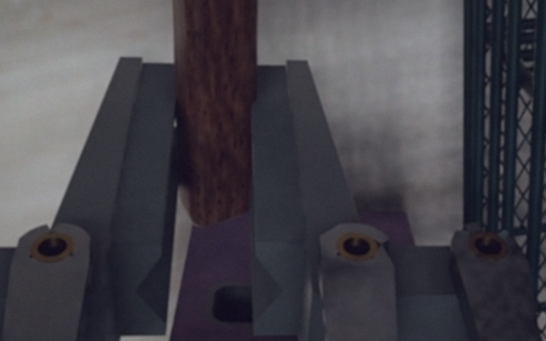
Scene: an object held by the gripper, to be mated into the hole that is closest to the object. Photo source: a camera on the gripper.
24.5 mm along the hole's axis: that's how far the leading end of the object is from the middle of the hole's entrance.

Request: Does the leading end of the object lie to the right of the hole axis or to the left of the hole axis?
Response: Left
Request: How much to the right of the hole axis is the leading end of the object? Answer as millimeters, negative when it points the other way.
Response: -7.9
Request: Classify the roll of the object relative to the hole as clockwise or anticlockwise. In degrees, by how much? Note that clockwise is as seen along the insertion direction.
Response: 28.3 degrees anticlockwise
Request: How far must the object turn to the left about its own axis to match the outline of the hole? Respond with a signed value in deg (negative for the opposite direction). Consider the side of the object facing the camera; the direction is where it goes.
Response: 28.3
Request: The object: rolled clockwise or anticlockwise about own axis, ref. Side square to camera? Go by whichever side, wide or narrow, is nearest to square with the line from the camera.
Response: Anticlockwise
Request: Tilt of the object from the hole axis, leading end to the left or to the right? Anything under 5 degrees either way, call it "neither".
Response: neither
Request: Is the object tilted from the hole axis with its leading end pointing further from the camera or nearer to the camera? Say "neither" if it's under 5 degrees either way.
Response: Further
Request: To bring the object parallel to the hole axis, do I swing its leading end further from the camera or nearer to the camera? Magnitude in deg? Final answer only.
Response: 9.6 degrees nearer
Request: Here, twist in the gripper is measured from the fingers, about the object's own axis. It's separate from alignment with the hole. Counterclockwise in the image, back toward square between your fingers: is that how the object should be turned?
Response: No
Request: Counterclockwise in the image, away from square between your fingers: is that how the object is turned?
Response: Yes
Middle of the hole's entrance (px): (252, 303)
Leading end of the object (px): (217, 212)
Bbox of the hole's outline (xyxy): [210, 285, 291, 323]
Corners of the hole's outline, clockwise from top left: (215, 285), (291, 287), (291, 323), (210, 322)
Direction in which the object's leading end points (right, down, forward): [-0.05, 0.81, 0.58]
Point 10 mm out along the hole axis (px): (252, 267)
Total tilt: 9.6 degrees
